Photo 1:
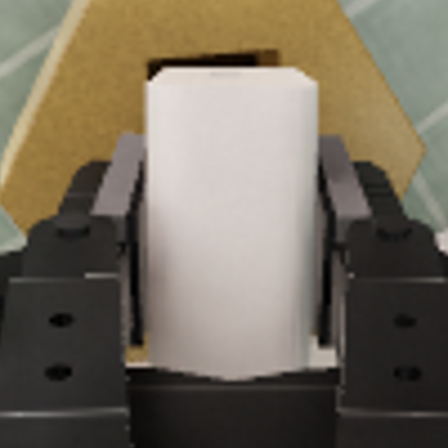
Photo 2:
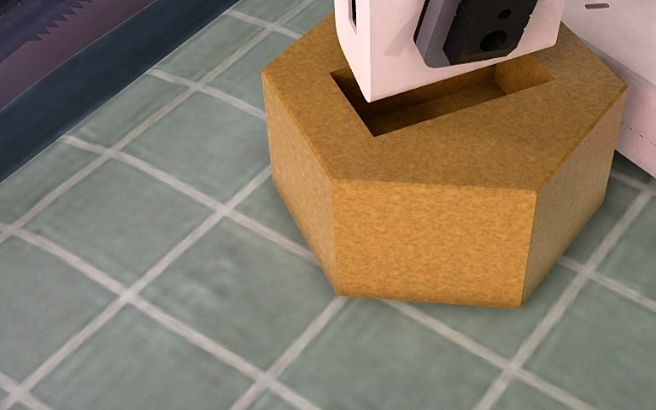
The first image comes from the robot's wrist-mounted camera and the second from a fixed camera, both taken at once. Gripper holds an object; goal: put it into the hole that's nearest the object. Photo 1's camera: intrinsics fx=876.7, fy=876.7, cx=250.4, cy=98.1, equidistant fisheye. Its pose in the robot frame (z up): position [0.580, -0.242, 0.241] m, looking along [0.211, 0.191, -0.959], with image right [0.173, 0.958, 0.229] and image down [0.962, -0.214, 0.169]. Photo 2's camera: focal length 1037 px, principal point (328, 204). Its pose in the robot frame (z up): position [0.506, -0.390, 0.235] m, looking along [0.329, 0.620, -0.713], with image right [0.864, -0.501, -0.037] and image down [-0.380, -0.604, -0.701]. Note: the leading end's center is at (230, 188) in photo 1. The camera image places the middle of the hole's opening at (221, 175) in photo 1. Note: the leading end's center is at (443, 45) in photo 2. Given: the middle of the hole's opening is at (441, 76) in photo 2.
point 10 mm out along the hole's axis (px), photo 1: (231, 187)
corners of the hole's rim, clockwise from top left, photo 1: (145, 60), (279, 48), (290, 278), (165, 296)
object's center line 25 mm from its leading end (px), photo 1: (230, 216)
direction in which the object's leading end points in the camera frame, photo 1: [-0.02, -0.09, 1.00]
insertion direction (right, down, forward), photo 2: [0.04, 0.70, 0.71]
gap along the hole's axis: 9.6 mm
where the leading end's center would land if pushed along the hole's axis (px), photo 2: (441, 75)
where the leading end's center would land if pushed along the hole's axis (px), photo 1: (221, 176)
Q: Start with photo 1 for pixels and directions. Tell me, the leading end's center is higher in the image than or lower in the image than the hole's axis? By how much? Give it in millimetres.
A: 0.3 mm lower
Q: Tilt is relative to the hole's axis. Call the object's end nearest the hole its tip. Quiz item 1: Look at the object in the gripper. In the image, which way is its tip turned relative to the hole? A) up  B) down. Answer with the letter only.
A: B
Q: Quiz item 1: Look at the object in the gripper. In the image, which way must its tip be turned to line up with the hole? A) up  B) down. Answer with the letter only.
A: A
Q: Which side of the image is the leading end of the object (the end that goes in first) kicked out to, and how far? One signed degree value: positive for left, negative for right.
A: -12°
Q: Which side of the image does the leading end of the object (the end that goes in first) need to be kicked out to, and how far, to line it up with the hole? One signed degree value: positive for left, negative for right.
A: 12°
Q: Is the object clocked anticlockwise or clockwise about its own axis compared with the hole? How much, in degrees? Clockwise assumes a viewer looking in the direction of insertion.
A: 4° clockwise
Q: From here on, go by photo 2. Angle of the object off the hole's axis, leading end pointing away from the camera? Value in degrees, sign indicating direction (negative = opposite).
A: 13
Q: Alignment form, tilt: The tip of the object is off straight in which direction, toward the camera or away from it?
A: The tip is off straight by 13° away from the camera.
